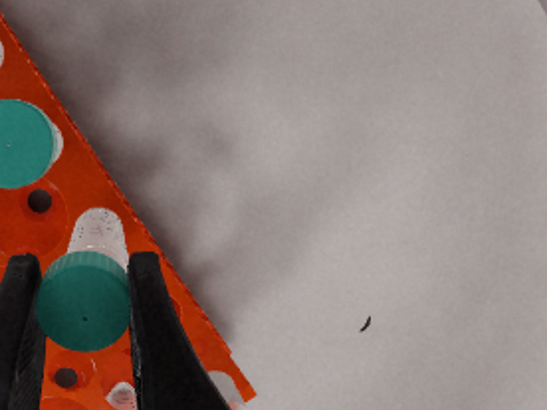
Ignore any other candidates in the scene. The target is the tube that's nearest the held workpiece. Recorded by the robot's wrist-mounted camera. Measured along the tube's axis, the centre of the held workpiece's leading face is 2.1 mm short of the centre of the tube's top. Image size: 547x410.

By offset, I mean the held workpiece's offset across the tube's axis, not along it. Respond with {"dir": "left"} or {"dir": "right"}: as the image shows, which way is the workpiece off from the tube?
{"dir": "left"}

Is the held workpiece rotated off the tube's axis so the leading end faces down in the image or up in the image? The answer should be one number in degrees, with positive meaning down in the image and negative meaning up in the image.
-6

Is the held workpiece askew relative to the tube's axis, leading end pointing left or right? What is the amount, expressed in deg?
Right, 1°

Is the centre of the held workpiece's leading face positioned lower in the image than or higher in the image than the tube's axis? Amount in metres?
Lower, 0.003 m

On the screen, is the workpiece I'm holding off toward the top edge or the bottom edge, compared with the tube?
bottom
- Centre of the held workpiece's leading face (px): (85, 293)
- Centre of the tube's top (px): (96, 277)
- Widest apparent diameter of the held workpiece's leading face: 93 px
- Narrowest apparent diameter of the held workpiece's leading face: 85 px
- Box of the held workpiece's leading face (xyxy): [39, 249, 132, 335]
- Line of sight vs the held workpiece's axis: 21°
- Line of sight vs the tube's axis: 14°
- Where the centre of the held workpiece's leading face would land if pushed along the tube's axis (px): (86, 291)
